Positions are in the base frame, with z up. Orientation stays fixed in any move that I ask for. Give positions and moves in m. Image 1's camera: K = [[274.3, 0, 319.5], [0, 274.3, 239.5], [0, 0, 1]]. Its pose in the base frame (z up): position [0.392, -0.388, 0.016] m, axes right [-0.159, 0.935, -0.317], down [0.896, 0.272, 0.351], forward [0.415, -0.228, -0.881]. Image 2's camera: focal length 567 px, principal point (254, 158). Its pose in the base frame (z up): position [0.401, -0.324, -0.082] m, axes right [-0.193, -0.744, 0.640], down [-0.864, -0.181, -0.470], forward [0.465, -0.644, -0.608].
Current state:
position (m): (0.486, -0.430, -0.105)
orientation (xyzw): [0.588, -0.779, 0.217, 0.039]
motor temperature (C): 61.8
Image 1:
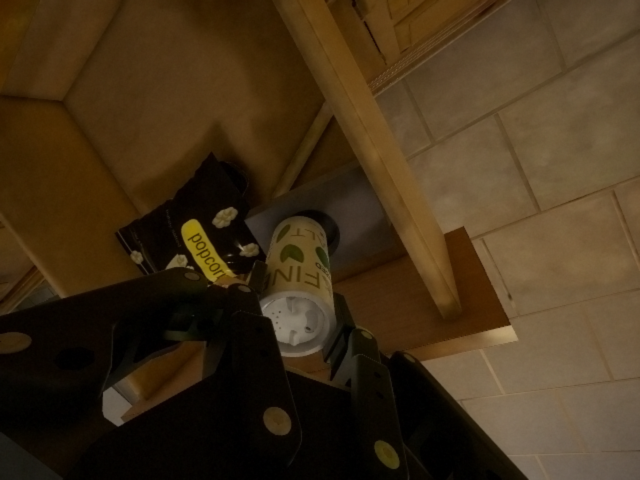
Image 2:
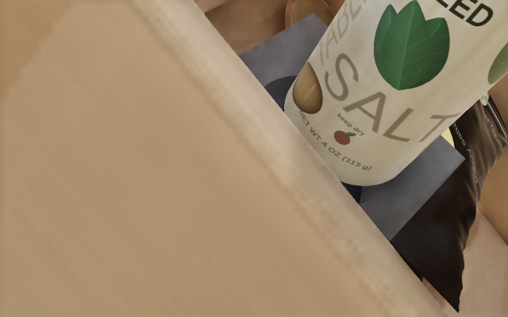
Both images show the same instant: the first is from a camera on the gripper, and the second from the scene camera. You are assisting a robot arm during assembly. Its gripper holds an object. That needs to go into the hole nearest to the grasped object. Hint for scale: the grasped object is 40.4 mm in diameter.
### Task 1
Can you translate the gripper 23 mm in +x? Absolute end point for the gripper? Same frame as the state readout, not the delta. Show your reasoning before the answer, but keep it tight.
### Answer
Now at (0.486, -0.430, -0.105)
Move by (0.023, 0.000, 0.000)
x: 0.486 + 0.023 = 0.509
y: -0.430 + 0.000 = -0.430
z: -0.105 + 0.000 = -0.105
So: (0.509, -0.430, -0.105)
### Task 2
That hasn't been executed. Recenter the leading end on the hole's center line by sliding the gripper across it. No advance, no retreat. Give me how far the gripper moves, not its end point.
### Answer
(-0.002, 0.007, -0.003)
